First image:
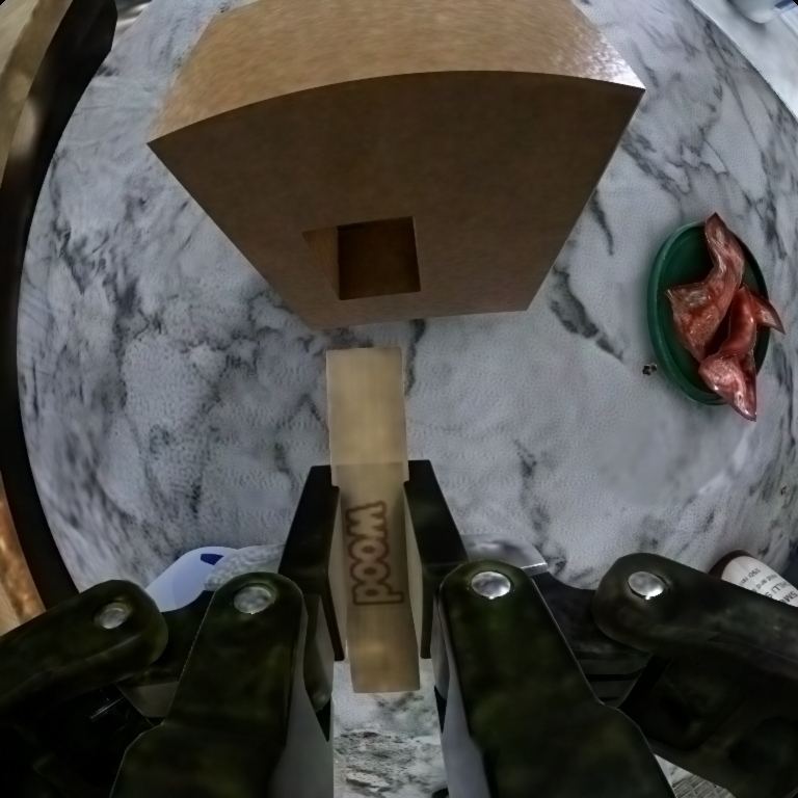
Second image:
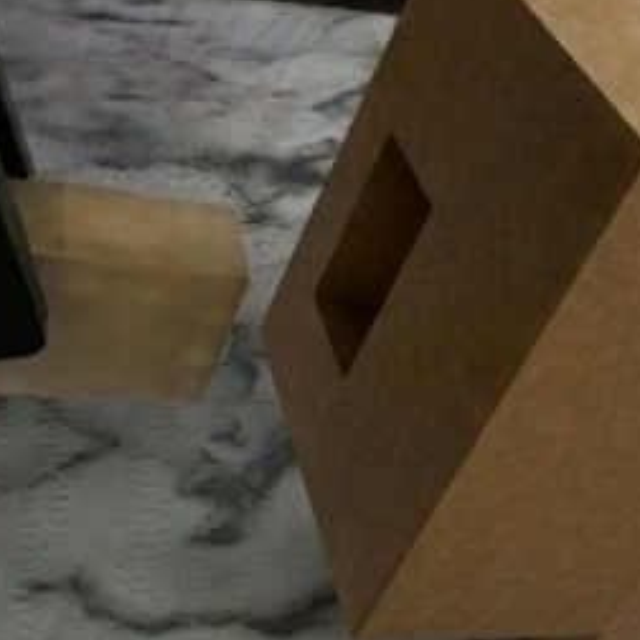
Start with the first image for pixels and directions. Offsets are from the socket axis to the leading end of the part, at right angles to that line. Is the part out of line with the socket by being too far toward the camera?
No
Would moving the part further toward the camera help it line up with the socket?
Yes
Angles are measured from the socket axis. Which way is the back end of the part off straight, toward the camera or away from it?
Away from the camera, by 5°.
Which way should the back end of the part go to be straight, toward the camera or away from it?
Toward the camera, by 5°.
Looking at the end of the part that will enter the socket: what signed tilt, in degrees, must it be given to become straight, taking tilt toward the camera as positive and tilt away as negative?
-5°
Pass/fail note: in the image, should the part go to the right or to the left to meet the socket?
To the right
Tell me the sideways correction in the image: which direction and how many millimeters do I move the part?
Right, 1.8 mm
